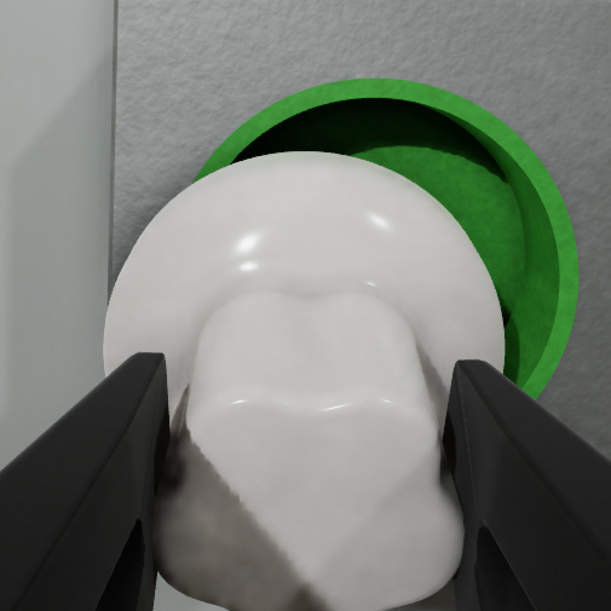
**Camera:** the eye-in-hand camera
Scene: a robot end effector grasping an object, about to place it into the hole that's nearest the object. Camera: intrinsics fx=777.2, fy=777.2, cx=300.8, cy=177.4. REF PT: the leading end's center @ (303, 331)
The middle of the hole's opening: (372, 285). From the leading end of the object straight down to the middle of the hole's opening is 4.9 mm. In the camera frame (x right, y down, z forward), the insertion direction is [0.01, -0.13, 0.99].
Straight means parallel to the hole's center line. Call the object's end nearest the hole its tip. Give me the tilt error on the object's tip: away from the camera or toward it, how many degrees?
Toward the camera, 10°

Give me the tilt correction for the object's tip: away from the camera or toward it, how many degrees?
Away from the camera, 10°

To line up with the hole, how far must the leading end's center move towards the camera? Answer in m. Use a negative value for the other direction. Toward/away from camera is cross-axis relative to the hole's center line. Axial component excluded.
0.0037

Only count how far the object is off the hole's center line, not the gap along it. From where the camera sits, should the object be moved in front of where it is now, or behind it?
in front

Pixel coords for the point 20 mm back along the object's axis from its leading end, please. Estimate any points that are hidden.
(305, 421)

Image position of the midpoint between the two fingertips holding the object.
(308, 404)

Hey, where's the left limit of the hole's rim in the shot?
(187, 309)

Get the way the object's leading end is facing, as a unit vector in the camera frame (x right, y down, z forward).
[-0.01, -0.29, 0.96]

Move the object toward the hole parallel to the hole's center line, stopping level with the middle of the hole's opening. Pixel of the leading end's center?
(304, 320)

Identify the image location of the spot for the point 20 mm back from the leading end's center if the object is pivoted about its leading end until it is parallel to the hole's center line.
(302, 392)

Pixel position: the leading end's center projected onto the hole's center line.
(375, 295)
